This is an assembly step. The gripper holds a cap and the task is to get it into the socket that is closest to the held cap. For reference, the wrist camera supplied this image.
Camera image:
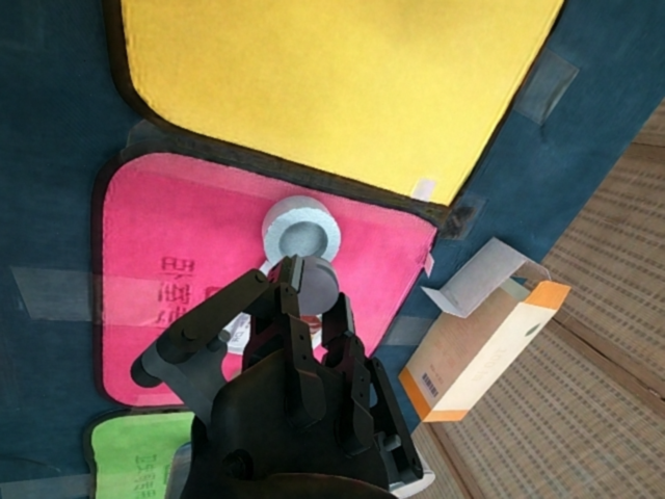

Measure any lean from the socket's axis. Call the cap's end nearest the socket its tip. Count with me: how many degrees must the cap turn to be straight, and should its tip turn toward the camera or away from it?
8.7 degrees, toward the camera.
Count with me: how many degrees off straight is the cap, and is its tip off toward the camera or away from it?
8.7 degrees, away from the camera.
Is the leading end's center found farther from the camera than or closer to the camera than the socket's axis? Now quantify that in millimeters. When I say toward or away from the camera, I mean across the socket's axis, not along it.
Farther, 12 mm
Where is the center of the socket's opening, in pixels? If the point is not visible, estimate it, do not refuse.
(303, 244)
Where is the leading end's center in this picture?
(310, 279)
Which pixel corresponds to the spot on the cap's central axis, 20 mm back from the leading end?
(311, 293)
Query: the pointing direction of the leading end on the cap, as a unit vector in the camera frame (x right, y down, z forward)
[-0.11, -0.41, 0.91]
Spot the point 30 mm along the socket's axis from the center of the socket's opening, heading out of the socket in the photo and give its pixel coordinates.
(311, 263)
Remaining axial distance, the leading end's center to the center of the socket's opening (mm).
31 mm
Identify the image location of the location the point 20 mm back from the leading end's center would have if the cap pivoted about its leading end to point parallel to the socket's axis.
(316, 296)
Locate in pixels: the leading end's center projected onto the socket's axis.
(311, 264)
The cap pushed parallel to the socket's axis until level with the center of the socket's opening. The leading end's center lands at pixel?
(302, 257)
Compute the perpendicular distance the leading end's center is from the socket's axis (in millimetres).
13 mm
